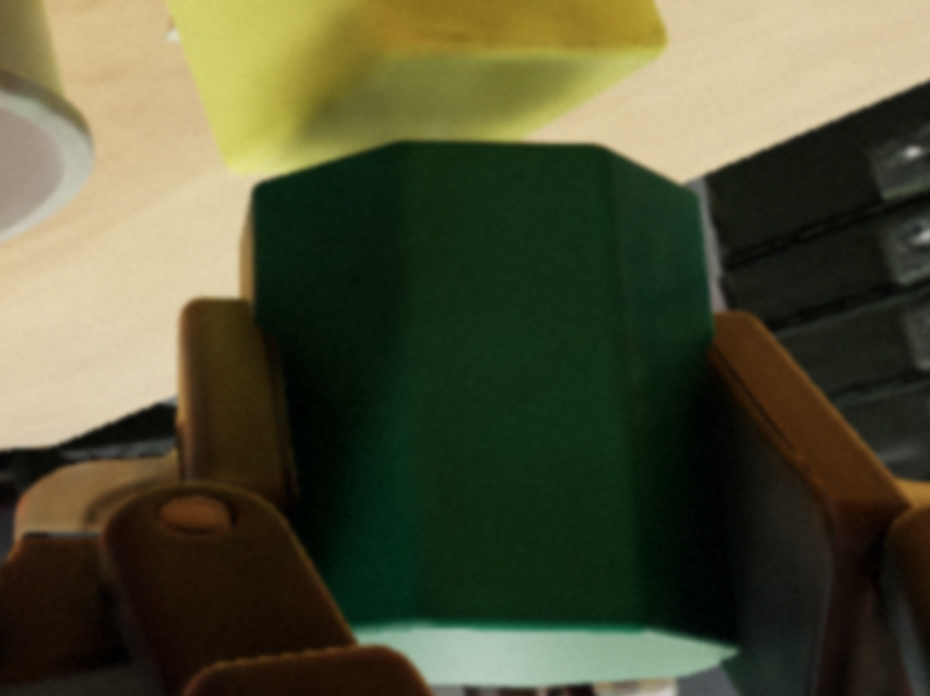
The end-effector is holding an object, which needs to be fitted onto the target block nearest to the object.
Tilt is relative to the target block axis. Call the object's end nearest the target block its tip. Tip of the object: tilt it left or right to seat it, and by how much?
Left by 7°
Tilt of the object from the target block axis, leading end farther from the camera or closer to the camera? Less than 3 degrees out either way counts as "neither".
farther
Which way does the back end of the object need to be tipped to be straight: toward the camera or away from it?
The back end needs to be tipped away from the camera.
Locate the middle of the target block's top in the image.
(437, 123)
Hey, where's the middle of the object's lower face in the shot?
(459, 216)
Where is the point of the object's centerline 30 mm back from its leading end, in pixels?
(479, 565)
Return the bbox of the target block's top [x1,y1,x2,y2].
[223, 56, 680, 182]
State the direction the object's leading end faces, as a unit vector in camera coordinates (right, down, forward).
[0.02, -0.92, 0.40]
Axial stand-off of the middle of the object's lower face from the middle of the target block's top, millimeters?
9 mm
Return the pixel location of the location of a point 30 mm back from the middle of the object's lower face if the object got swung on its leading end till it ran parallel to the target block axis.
(526, 566)
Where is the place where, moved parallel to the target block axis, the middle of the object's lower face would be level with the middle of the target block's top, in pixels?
(440, 120)
